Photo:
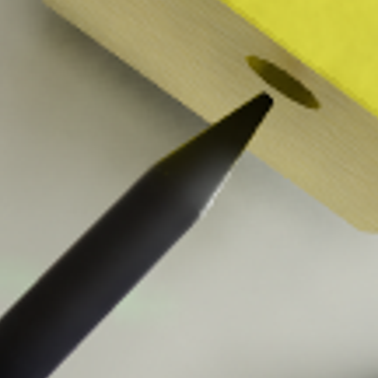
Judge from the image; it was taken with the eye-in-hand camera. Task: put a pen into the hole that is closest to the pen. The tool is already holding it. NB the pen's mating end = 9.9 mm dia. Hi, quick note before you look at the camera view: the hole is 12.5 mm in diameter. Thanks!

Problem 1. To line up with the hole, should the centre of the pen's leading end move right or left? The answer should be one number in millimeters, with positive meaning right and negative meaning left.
0.6
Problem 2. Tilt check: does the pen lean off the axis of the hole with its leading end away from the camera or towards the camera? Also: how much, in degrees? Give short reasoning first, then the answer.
If it were straight, the pen would be seen about 78° from end-on
It's seen about 70° from end-on
Its back end leans 78 - 70 = 8° towards the camera, so its leading end points away from the camera
Final answer: away, 8°
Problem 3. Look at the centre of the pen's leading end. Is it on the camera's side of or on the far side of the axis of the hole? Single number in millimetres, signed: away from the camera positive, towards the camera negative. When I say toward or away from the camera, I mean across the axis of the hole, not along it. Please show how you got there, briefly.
Leading end at [267, 97], hole at [283, 82]
Gap along the axis ≈ 2.3 mm
Pushed straight in, it lands at [276, 84]
Its miss has a component of 5.0 px away from the camera
Scale that way ≈ 1.62 px/mm
Offset = 5.0 / 1.62 = 3.1 mm
Final answer: 3.1
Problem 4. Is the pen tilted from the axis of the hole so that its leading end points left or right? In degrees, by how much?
right, 9°
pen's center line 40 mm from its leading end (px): [66, 303]
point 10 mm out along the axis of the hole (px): [242, 141]
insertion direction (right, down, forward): [0.56, -0.82, 0.12]
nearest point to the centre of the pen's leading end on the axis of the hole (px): [273, 96]
